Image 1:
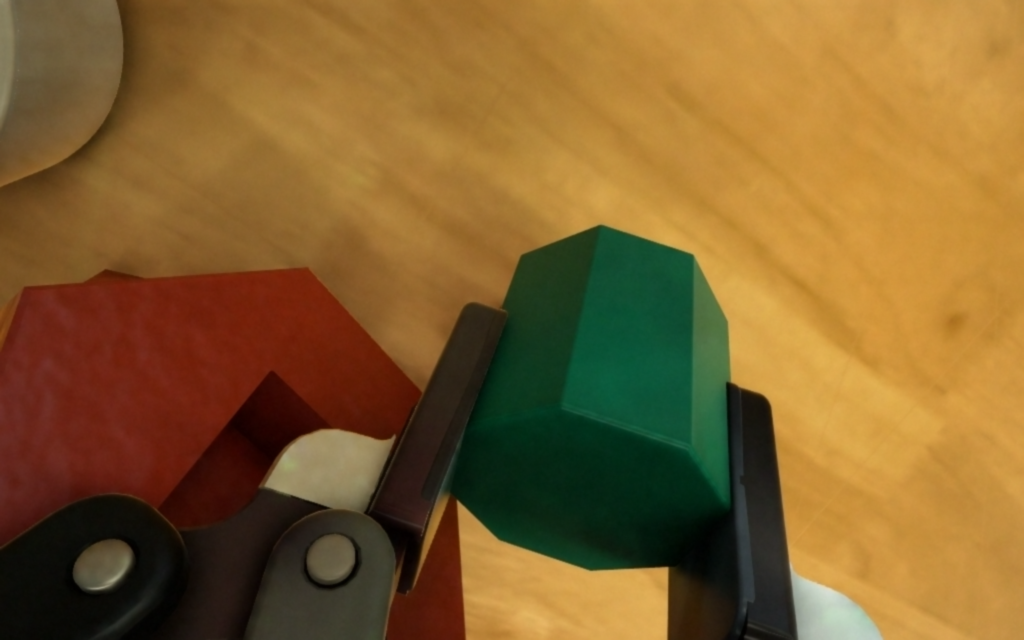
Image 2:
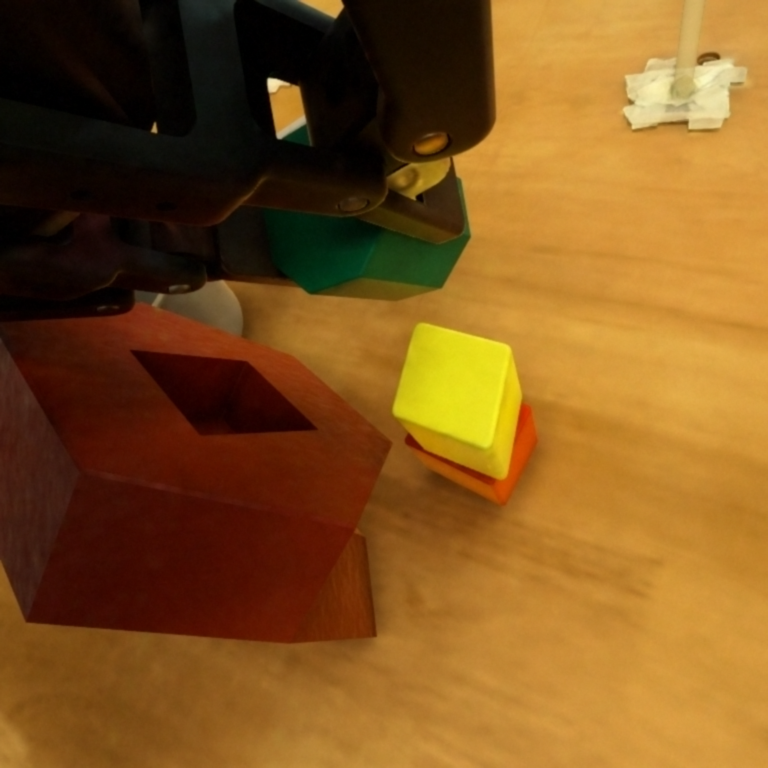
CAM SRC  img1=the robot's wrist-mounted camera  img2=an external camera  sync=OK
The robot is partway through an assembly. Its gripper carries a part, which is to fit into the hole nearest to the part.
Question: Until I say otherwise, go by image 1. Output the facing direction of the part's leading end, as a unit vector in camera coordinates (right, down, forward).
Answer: [-0.82, 0.26, 0.51]

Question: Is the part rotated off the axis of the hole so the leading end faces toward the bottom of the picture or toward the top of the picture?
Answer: Up

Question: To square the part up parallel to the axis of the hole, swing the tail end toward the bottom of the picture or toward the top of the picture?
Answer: Up

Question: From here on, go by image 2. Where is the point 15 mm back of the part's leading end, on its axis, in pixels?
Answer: (362, 232)

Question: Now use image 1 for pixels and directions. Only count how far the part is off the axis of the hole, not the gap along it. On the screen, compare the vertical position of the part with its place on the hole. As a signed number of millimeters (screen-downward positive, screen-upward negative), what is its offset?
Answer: -3.1 mm

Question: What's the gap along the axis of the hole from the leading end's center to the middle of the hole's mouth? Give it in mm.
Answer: 39.4 mm

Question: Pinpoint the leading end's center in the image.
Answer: (500, 417)

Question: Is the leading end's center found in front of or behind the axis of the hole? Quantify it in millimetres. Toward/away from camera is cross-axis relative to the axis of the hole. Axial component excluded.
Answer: Behind, 15.2 mm

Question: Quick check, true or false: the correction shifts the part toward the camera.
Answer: True

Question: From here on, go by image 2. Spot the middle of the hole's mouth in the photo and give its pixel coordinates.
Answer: (228, 391)

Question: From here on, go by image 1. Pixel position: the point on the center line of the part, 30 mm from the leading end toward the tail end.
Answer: (664, 382)

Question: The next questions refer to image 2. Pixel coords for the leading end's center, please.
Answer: (338, 283)

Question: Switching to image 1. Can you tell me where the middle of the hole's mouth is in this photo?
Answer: (292, 511)

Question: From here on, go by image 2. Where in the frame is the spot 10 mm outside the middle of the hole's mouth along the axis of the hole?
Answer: (241, 360)

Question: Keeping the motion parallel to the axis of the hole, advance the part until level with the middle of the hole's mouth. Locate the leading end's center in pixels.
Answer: (279, 405)

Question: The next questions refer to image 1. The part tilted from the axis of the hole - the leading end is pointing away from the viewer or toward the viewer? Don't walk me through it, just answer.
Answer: Away

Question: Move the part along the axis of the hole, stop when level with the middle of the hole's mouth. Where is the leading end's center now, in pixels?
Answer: (348, 473)

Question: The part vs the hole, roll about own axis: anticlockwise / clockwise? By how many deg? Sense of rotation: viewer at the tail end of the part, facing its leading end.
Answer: Anticlockwise, 5 deg

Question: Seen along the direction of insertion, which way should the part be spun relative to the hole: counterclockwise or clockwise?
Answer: It should be spun clockwise.

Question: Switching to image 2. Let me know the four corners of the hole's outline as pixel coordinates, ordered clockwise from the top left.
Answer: (128, 349), (247, 360), (319, 430), (200, 435)
